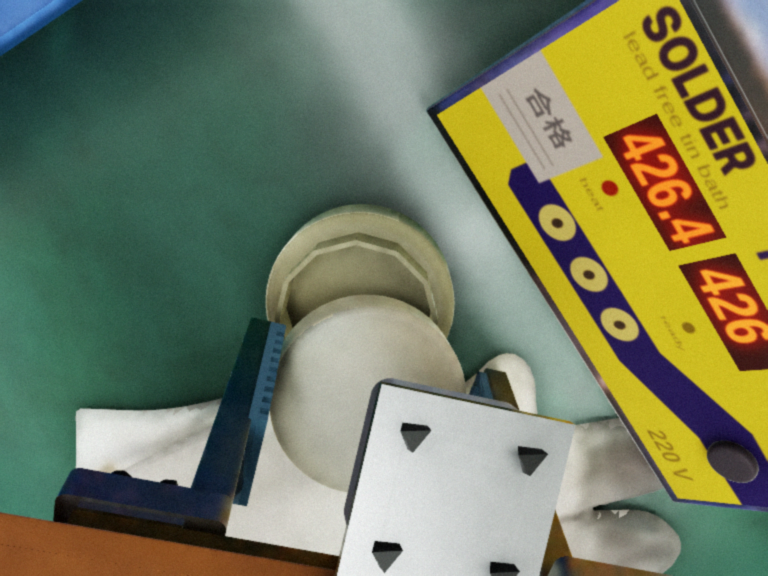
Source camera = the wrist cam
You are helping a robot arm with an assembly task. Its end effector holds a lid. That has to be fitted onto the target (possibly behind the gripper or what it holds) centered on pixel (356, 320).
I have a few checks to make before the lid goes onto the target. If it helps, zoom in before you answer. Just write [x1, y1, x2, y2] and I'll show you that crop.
[140, 90, 610, 560]
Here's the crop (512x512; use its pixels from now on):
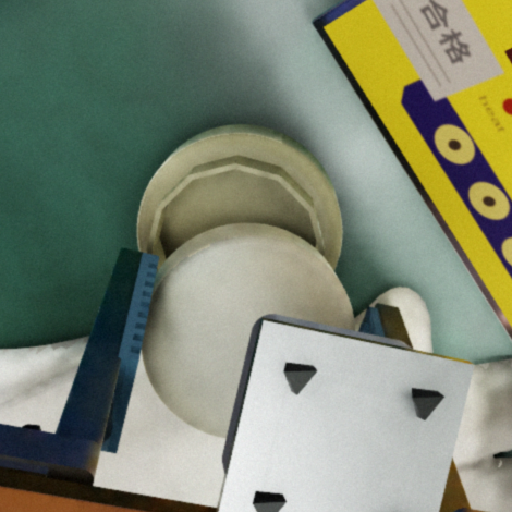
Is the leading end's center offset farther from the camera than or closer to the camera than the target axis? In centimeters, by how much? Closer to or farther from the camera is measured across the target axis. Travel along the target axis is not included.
1.61 cm farther
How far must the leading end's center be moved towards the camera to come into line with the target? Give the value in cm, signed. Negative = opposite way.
1.61
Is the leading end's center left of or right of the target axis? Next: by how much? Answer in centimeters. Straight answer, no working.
0.60 cm right
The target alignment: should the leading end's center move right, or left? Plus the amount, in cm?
0.60 cm left
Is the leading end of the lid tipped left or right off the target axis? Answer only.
Left
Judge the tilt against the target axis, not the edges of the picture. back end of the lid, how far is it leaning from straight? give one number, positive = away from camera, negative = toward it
-4.9°
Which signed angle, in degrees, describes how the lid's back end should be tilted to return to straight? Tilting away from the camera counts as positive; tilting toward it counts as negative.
+4.9°
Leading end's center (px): (245, 321)
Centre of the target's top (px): (235, 251)
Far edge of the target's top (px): (219, 331)
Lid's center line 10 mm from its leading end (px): (248, 334)
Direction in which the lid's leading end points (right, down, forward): [-0.10, -0.19, 0.98]
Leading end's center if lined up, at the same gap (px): (233, 258)
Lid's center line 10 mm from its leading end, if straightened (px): (242, 336)
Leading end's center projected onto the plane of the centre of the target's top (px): (246, 312)
